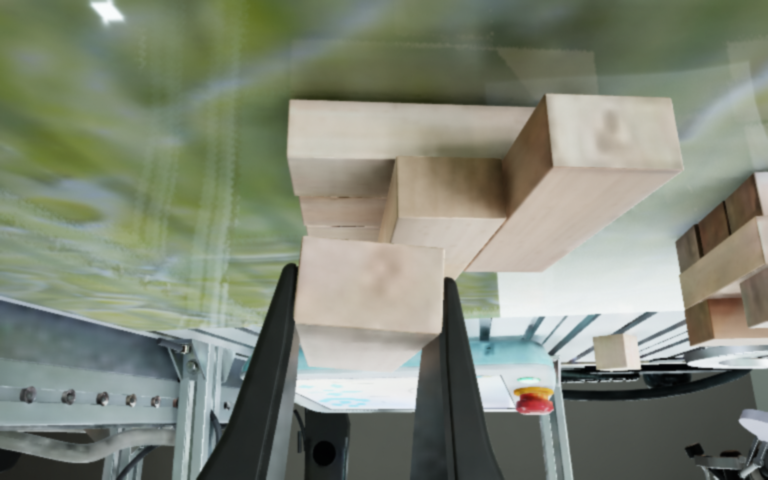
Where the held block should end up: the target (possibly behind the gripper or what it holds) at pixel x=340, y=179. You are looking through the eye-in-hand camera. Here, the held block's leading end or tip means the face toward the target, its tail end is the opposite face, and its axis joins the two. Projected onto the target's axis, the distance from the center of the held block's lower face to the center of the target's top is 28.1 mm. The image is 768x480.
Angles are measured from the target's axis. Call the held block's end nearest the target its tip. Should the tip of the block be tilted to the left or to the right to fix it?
The tip should be tilted to the left.

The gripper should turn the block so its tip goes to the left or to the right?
So the tip goes to the left.

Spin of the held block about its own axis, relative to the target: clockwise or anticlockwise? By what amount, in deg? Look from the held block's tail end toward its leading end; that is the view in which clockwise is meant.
Clockwise, 1°

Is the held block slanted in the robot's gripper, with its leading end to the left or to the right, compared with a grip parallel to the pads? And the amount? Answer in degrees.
0°

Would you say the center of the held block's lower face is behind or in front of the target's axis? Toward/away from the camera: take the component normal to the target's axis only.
In front

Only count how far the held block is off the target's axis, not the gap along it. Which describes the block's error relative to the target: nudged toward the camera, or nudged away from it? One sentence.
It's nudged toward the camera.
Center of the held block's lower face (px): (361,289)
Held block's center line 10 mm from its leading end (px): (358,333)
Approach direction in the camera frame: [-0.01, -0.95, 0.30]
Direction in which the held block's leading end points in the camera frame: [0.06, -0.95, 0.31]
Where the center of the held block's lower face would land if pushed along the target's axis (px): (361,176)
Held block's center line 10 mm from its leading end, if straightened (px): (361,333)
